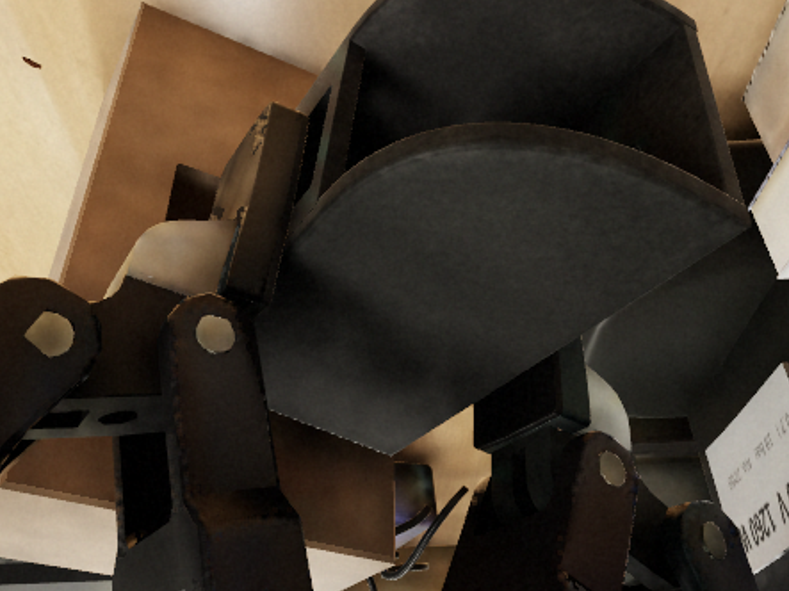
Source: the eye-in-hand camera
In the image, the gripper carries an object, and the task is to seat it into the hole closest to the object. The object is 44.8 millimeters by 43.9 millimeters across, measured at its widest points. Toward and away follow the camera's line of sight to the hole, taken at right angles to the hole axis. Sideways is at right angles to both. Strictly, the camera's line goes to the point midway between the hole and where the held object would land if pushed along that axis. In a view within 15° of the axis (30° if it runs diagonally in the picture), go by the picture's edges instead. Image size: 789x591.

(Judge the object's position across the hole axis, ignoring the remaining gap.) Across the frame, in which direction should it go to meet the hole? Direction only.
left
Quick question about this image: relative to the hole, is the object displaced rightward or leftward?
It's displaced rightward.
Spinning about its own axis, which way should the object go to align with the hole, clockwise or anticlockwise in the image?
It should go anticlockwise.
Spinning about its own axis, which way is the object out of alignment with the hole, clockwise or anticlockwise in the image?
It's out clockwise.
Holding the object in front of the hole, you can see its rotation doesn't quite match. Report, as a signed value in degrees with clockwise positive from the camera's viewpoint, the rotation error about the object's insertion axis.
+7 degrees
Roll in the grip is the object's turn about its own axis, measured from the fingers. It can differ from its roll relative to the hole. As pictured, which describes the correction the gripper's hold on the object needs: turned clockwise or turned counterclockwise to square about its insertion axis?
It needs to be turned counterclockwise.
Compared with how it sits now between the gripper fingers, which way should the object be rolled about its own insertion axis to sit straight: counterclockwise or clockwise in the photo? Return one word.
counterclockwise
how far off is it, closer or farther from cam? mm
closer, 6.8 mm
